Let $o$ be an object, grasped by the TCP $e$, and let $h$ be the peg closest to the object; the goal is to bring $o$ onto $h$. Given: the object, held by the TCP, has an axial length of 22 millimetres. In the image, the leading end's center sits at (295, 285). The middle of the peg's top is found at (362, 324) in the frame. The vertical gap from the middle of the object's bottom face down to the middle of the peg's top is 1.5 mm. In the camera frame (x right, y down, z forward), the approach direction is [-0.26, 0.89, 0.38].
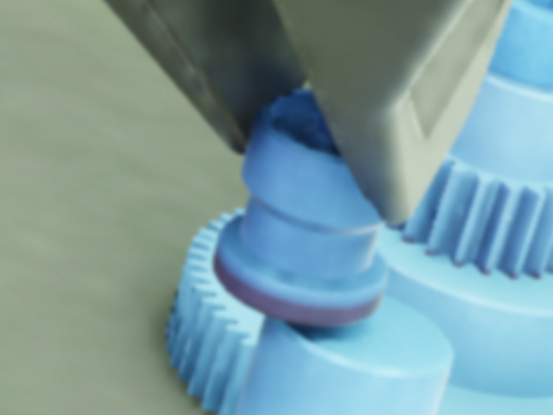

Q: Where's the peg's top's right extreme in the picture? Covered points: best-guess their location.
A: (456, 353)
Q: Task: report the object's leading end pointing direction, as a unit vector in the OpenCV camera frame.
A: [-0.21, 0.88, 0.43]
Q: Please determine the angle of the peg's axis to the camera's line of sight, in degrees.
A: 67°
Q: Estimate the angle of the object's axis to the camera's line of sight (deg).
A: 63°
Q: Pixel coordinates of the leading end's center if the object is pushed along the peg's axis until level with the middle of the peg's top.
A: (290, 301)
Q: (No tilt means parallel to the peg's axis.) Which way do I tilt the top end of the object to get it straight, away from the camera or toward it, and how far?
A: Away from the camera, 4 degrees
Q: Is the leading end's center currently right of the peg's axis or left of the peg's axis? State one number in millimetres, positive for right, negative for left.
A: -6.2
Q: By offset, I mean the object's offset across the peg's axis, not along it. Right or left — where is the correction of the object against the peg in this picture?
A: Right
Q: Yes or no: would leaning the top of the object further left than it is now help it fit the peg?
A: no
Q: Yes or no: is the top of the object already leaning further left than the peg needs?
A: yes
